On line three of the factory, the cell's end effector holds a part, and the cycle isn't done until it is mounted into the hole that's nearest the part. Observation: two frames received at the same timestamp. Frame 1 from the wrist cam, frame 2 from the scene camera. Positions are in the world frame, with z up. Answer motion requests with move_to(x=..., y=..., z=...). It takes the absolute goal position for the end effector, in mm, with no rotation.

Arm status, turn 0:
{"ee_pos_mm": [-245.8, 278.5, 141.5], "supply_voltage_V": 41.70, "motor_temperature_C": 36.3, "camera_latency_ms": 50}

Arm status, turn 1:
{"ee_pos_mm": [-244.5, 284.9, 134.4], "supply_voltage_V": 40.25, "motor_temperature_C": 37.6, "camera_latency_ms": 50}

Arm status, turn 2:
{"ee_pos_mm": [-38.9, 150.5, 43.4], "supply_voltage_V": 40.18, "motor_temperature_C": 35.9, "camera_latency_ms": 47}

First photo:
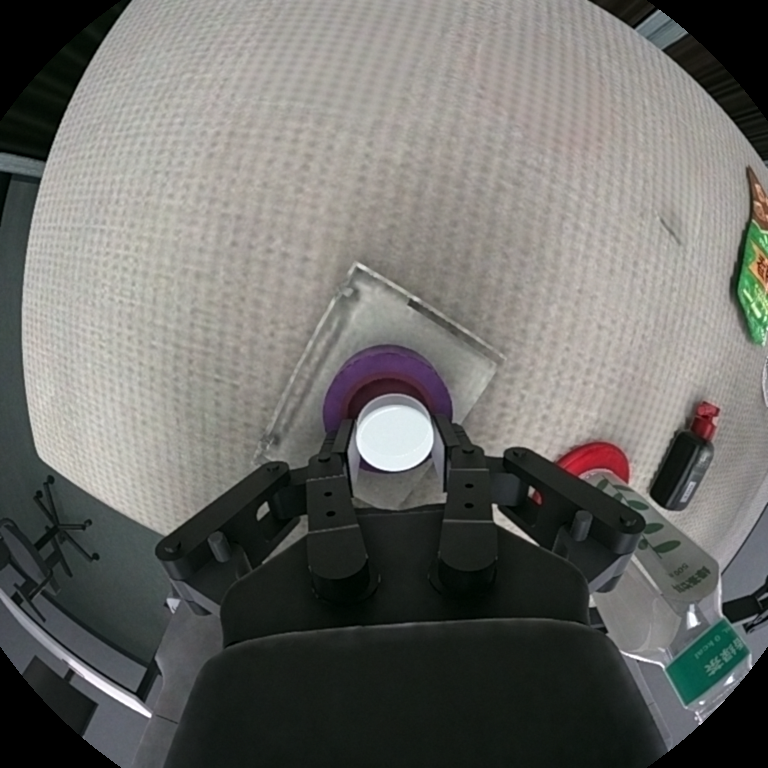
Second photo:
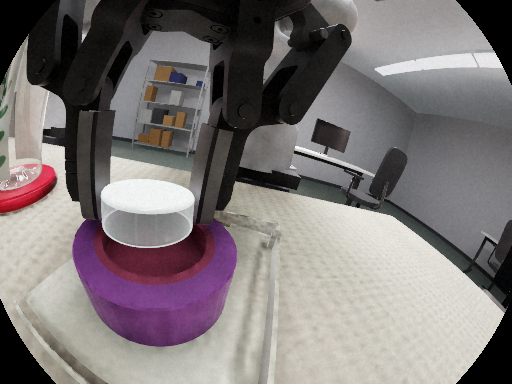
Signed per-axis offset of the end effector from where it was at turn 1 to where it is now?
[205.6, -134.4, -91.0]

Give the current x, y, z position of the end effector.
[-38.9, 150.5, 43.4]

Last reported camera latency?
47 ms
